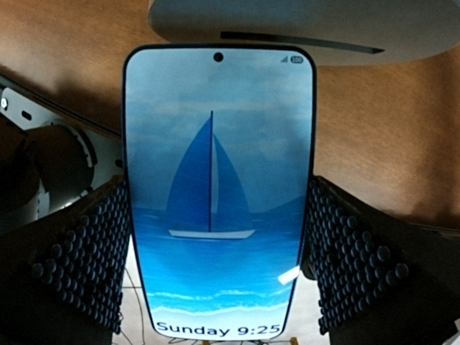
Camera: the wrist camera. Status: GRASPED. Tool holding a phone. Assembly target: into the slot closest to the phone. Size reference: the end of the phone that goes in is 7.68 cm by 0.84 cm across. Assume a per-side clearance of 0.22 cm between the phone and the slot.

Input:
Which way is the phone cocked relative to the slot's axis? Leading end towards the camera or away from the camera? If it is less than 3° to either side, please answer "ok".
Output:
ok
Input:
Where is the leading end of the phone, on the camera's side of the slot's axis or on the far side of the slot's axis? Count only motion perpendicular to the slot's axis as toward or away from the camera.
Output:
Camera's side
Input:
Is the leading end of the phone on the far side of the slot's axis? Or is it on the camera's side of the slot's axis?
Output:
Camera's side
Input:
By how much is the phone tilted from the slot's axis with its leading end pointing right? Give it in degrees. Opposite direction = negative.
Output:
-1.0
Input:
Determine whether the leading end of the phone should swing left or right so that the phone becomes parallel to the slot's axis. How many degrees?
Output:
1.0° right
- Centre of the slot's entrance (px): (309, 42)
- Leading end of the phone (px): (221, 43)
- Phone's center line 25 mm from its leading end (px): (219, 108)
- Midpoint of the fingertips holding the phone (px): (217, 189)
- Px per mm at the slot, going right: 2.1
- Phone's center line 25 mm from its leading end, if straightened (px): (218, 108)
